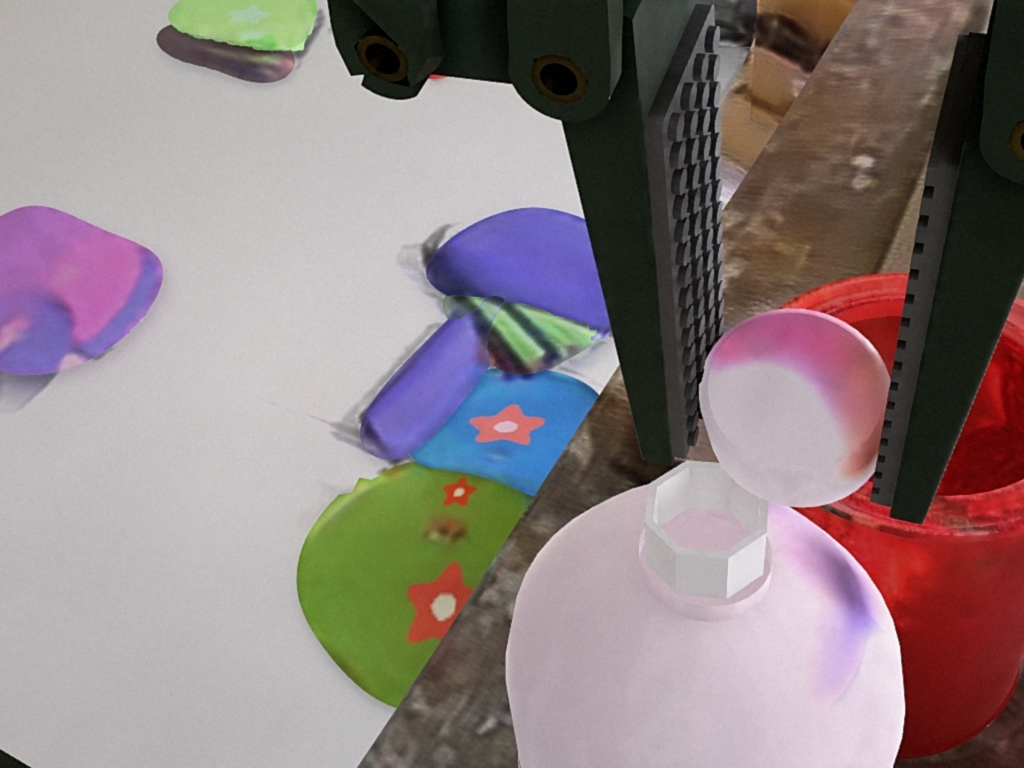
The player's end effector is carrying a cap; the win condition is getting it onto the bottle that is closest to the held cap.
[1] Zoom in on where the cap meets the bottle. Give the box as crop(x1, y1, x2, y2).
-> crop(554, 210, 1024, 680)
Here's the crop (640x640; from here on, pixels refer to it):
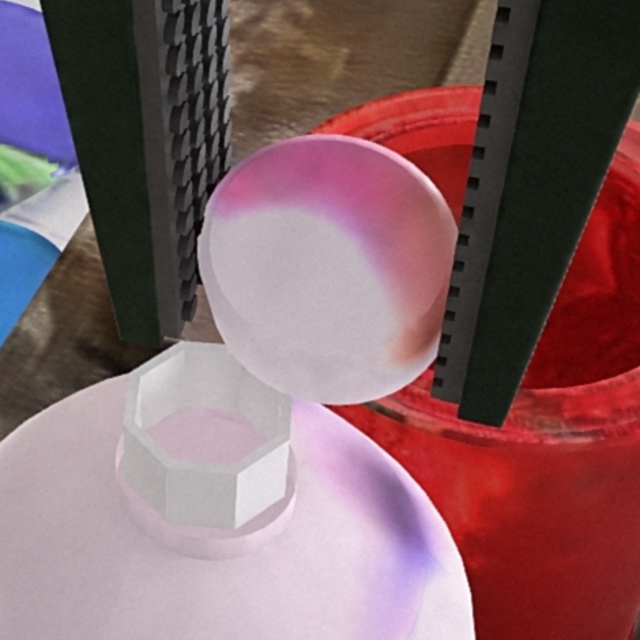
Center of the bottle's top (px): (207, 405)
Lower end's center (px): (329, 289)
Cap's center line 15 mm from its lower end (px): (324, 248)
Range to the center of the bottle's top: 20.7 cm
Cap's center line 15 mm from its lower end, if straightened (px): (339, 195)
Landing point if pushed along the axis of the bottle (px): (313, 432)
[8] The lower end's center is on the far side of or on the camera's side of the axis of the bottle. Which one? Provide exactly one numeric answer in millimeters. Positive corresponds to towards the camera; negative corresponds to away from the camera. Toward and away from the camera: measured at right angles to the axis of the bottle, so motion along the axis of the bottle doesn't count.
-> 3
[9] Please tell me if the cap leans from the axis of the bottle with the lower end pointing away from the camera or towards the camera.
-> Away
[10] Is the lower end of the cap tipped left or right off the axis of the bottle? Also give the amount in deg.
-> Right, 5°
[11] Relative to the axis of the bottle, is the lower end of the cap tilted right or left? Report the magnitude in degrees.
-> Right, 5°
